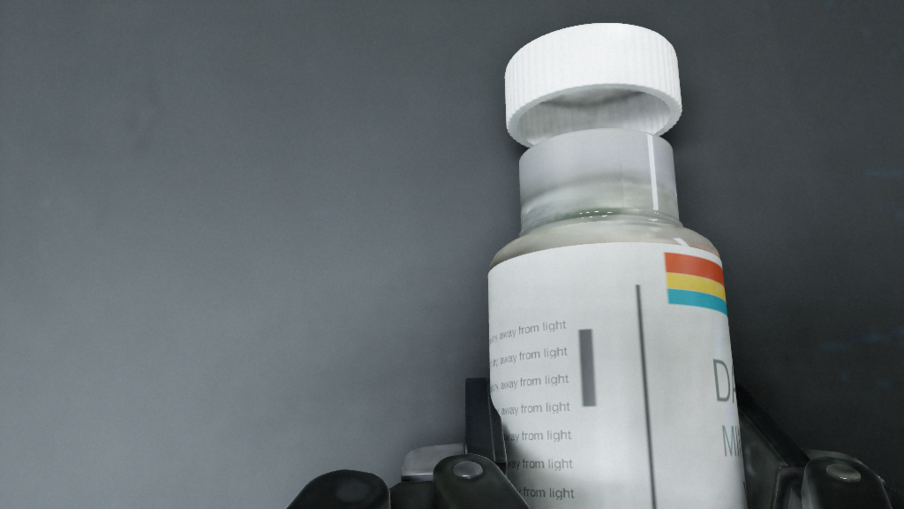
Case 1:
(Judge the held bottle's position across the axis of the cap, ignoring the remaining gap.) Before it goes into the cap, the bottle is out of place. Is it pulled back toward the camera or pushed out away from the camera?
Pushed out
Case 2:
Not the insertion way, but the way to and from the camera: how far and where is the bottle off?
1.8 mm too far from the camera
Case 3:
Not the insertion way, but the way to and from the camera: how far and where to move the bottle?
1.8 mm closer to the camera
